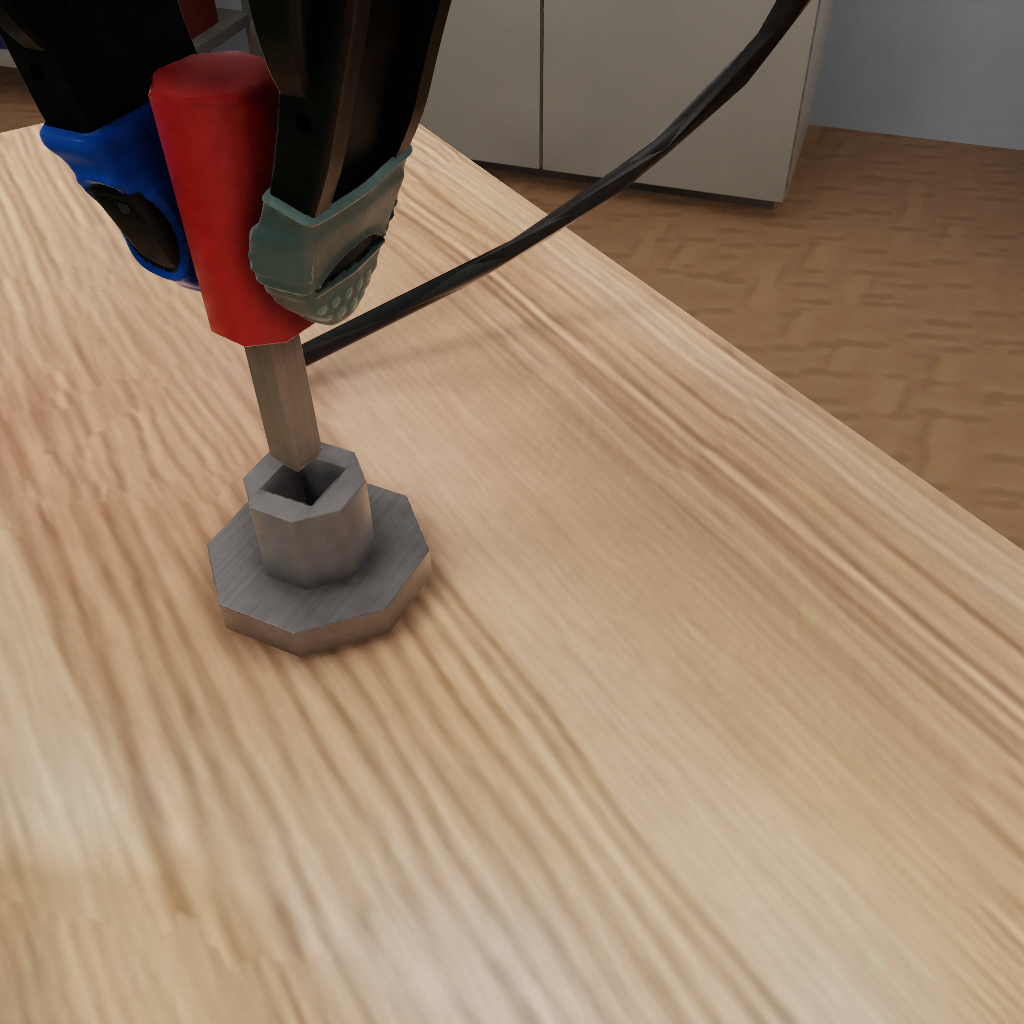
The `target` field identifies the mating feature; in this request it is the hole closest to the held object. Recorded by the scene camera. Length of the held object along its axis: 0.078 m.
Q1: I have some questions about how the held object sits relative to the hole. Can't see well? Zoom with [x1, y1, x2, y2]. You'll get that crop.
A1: [190, 330, 430, 570]
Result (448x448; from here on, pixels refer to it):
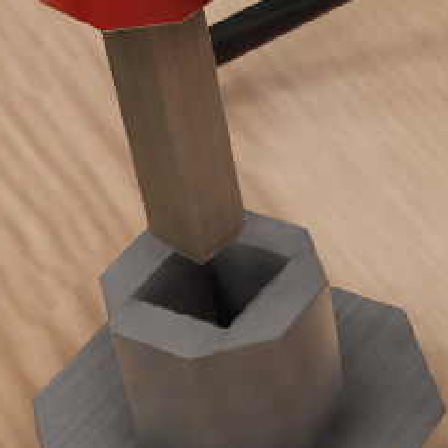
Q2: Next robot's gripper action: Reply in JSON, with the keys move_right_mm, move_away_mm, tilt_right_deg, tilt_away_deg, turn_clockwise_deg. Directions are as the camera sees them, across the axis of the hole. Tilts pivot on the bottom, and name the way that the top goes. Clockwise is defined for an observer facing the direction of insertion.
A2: {"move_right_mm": 0.4, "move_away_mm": -0.1, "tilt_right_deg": 1, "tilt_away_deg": 0, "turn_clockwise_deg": -11}
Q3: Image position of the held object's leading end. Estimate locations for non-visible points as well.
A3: (201, 242)
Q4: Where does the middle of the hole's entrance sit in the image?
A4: (212, 277)
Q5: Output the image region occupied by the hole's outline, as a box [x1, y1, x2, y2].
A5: [136, 231, 287, 326]
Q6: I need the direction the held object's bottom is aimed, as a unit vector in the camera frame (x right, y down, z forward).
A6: [0.03, 0.72, 0.69]
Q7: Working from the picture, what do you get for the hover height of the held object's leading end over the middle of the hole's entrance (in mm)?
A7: 5
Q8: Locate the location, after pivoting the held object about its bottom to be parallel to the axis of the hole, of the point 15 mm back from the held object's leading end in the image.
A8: (179, 132)
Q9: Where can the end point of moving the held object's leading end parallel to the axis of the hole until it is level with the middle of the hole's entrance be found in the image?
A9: (209, 278)
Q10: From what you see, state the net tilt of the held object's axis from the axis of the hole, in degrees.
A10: 1
